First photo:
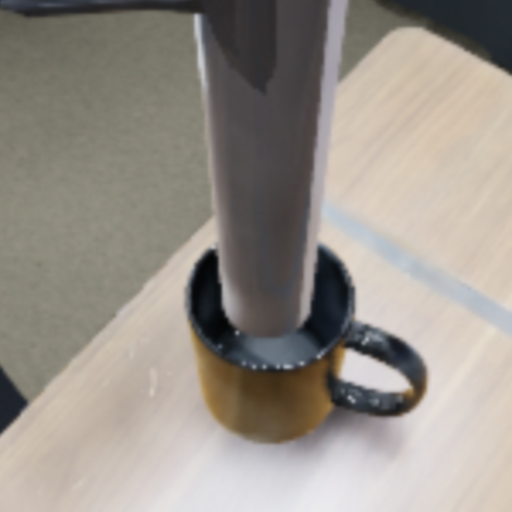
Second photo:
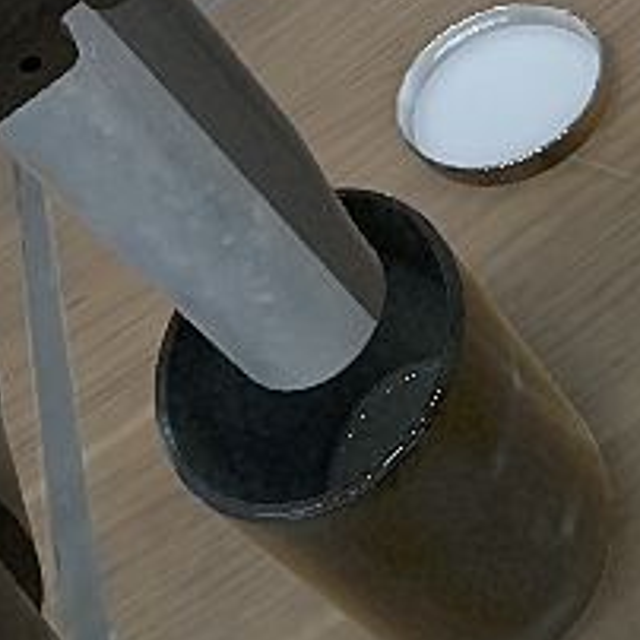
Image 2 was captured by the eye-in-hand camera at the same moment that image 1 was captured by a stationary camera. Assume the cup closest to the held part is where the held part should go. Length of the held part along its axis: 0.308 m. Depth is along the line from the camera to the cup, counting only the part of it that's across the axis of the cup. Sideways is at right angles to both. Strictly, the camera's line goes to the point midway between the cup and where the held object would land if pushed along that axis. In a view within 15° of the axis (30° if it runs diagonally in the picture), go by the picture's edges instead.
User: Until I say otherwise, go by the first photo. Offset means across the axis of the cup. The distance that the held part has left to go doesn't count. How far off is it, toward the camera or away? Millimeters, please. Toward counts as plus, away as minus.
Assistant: +6 mm
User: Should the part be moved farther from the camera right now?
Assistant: Yes
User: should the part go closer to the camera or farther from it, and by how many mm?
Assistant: farther from the camera, 6 mm
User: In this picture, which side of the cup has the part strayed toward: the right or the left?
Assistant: It has strayed toward the left.
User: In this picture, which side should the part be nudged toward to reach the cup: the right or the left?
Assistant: It should be nudged toward the right.
